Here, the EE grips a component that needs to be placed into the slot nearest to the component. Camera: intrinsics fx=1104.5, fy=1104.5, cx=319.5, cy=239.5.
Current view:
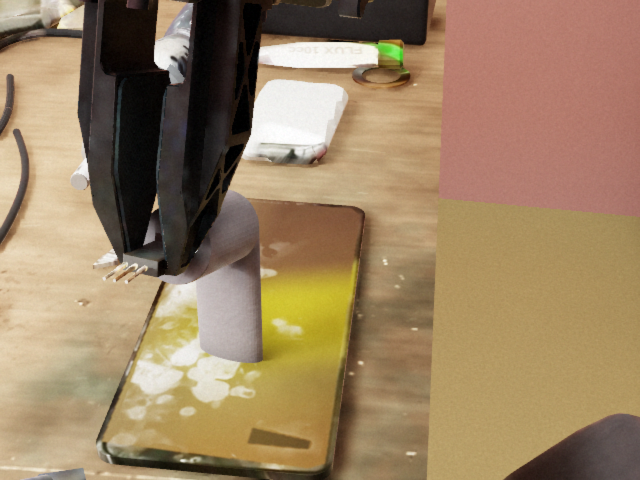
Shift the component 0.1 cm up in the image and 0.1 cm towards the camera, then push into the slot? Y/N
No. Swing the component's tail end 3 degrees towards the camera, pivoting on its leading end. Then make that move, and slide it straight in.
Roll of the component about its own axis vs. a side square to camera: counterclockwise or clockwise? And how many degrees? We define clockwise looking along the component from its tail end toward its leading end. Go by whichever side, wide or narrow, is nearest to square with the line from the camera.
clockwise, 34 degrees
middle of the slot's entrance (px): (174, 245)
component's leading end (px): (172, 251)
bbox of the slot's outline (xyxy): [153, 232, 195, 258]
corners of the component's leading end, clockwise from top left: (154, 240), (191, 248), (190, 263), (153, 255)
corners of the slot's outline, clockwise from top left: (155, 232), (195, 241), (193, 258), (153, 249)
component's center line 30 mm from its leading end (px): (117, 278)
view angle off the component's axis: 32 degrees
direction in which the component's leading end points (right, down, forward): [0.35, -0.22, 0.91]
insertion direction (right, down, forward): [0.32, -0.17, 0.93]
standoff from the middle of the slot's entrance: 0.1 cm
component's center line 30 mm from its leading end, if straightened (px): (120, 273)
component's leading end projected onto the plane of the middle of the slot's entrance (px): (174, 251)
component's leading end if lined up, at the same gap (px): (172, 246)
